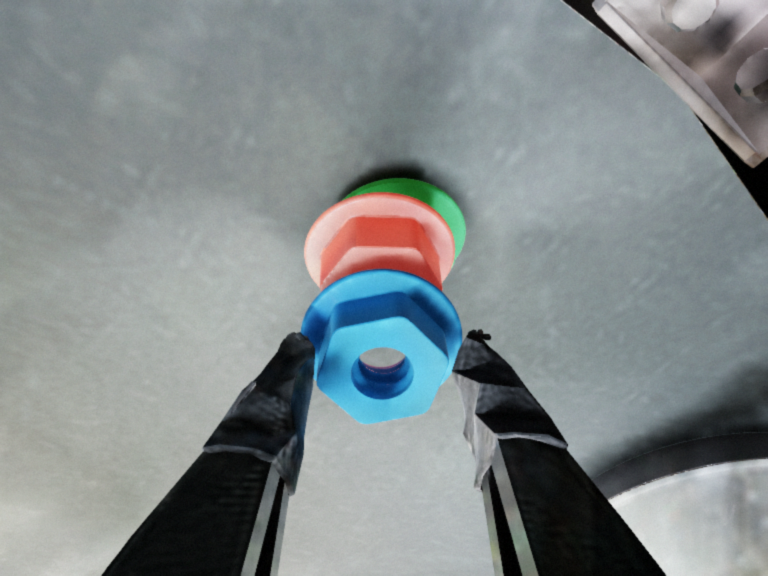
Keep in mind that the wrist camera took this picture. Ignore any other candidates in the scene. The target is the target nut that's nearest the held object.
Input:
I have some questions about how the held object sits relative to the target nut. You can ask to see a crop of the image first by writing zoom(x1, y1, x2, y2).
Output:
zoom(270, 200, 530, 460)
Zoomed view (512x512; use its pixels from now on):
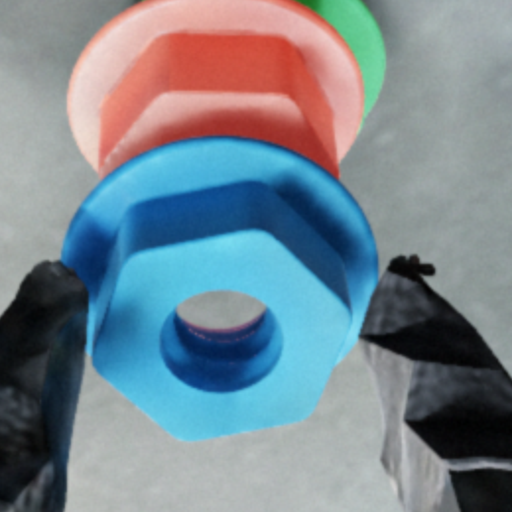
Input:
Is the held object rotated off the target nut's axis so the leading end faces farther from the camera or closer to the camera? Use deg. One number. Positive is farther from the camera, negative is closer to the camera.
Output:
17
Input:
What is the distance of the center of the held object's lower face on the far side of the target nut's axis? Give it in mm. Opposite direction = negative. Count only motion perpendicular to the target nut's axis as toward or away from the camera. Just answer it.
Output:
5.9
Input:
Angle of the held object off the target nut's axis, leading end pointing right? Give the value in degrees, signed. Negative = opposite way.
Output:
0
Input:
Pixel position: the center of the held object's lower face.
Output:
[218, 274]
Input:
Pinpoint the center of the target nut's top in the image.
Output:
[219, 178]
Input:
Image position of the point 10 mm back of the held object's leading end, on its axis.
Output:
[220, 326]
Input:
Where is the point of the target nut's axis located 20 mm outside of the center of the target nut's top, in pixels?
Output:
[227, 320]
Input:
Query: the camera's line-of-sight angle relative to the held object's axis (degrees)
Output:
32°
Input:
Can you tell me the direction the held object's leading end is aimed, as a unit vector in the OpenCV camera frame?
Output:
[-0.02, -0.47, 0.88]
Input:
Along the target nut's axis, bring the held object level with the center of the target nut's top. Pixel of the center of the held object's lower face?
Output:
[216, 215]
